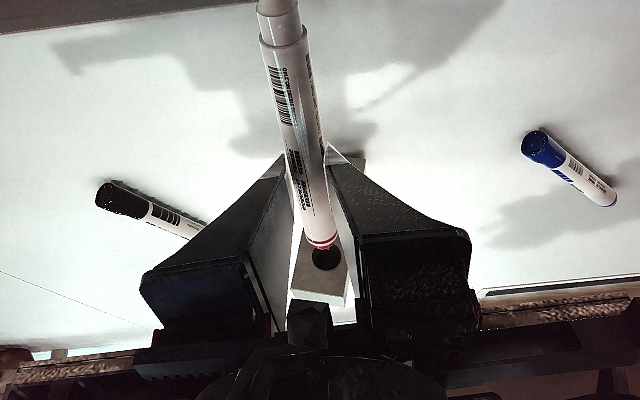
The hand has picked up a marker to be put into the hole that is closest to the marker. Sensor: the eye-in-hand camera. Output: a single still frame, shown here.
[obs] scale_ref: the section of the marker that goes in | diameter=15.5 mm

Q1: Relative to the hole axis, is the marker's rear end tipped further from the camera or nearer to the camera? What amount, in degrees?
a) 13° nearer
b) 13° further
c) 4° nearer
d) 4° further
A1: b

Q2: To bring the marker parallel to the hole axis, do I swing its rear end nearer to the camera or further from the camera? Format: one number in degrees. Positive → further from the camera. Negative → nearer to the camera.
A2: -13

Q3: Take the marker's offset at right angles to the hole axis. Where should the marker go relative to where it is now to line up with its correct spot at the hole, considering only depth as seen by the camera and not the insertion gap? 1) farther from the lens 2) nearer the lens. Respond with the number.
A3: 1

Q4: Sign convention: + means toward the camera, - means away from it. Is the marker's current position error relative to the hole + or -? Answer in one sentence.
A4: The error is +.

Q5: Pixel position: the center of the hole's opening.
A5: [326, 256]

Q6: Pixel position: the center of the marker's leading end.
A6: [322, 239]

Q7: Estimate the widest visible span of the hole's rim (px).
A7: 29

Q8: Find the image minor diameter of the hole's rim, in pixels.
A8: 28

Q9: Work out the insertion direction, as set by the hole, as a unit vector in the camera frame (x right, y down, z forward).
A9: [0.08, 0.41, 0.91]

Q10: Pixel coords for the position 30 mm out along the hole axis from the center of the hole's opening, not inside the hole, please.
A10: [322, 237]

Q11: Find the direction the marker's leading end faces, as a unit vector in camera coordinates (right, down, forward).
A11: [0.11, 0.61, 0.79]

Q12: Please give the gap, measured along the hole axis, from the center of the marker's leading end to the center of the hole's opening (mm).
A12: 34.6

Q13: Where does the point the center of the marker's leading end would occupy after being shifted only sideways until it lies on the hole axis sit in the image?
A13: [321, 234]

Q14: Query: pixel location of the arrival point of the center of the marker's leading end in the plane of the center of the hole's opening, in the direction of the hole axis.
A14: [327, 260]
